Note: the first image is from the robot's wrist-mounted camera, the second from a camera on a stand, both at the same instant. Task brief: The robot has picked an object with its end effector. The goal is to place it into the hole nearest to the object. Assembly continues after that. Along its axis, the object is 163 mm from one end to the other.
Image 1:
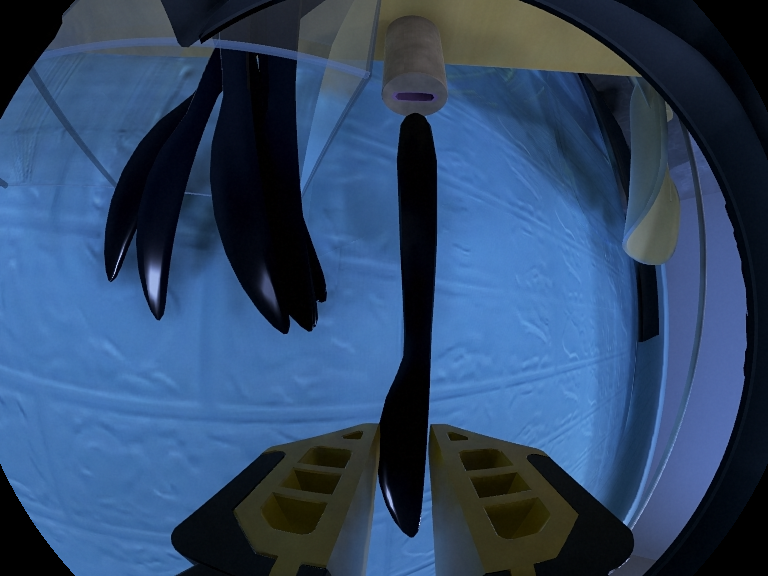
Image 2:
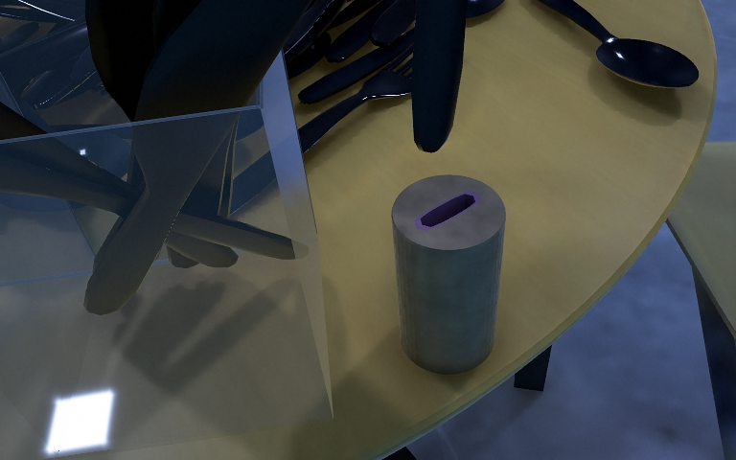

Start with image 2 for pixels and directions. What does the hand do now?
Tilt the object's rear end 2° left and 4° farther from the camera, pivoting on its leading end. Shift the object 4 mm right and 4 mm closer to the camera. Then guide it straight in.
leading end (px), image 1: (415, 114)
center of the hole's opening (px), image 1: (414, 96)
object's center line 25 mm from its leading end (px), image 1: (415, 172)
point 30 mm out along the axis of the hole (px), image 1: (416, 152)
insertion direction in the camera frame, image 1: [0.04, -0.99, 0.13]
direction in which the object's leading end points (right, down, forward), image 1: [0.04, -1.00, 0.06]
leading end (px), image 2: (432, 148)
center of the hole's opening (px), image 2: (448, 210)
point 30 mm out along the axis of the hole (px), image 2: (449, 105)
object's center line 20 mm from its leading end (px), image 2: (435, 75)
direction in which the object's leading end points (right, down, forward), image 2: [0.04, 0.68, 0.73]
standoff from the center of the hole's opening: 16 mm
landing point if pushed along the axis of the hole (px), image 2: (433, 199)
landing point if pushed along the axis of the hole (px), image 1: (414, 87)
